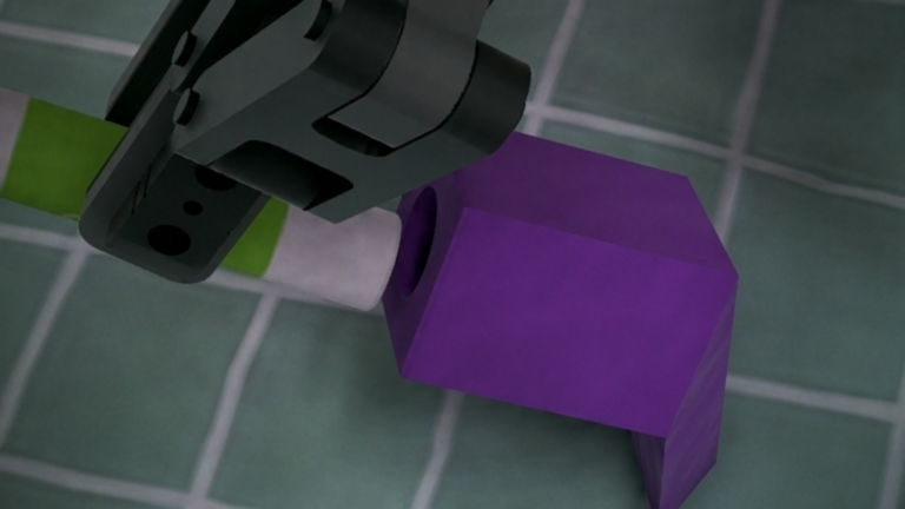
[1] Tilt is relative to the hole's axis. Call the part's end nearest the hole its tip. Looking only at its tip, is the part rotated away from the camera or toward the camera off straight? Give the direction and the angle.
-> Toward the camera, 3°
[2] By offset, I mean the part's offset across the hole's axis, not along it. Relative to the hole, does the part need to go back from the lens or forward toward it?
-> Forward toward the lens, 4.5 mm.
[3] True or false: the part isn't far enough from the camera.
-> False
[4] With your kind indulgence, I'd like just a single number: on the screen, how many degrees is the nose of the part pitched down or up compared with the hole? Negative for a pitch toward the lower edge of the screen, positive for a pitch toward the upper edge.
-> -4°
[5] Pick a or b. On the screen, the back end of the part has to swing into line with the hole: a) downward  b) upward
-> a
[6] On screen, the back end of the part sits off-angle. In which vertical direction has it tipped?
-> Up
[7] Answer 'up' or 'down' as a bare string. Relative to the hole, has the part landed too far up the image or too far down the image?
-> down
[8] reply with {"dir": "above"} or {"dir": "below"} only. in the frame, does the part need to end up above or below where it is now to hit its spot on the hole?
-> {"dir": "above"}
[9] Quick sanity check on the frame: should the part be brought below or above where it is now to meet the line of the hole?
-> Above
